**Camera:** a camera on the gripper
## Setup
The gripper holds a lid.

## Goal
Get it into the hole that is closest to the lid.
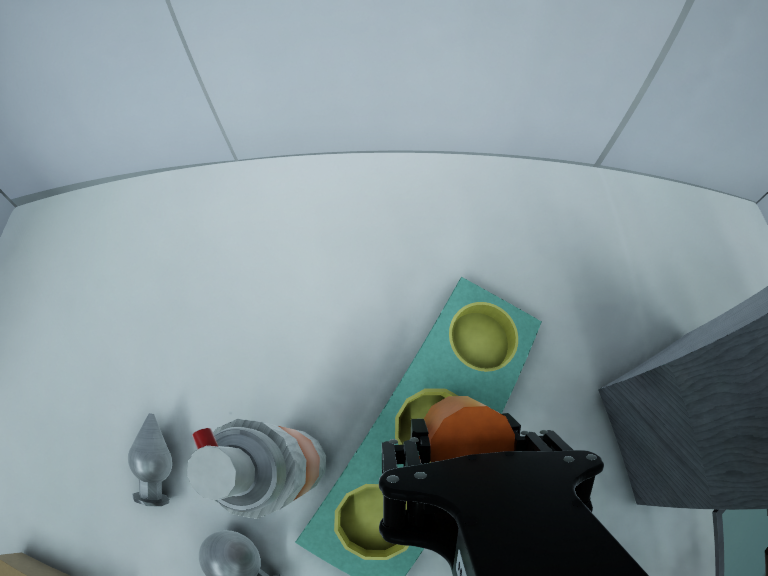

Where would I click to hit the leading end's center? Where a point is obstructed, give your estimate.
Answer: (456, 430)
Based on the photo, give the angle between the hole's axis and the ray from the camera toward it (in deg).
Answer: 10°
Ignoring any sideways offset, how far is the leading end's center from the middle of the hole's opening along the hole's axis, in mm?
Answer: Hard to tell when looking along the axis: about 0 to 15 mm. A side view would help.
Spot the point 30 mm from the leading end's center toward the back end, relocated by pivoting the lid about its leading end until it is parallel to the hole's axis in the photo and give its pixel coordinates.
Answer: (469, 428)
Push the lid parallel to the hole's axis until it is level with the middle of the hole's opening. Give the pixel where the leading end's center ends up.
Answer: (452, 431)
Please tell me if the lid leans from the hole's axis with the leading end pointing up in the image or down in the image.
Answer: up
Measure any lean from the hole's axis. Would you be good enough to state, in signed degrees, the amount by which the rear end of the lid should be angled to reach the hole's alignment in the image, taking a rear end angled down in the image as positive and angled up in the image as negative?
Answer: -16°
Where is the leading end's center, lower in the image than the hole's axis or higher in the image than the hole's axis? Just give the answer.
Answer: lower
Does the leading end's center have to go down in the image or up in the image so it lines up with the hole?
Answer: up
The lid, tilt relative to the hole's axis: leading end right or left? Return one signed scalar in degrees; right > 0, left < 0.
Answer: 1
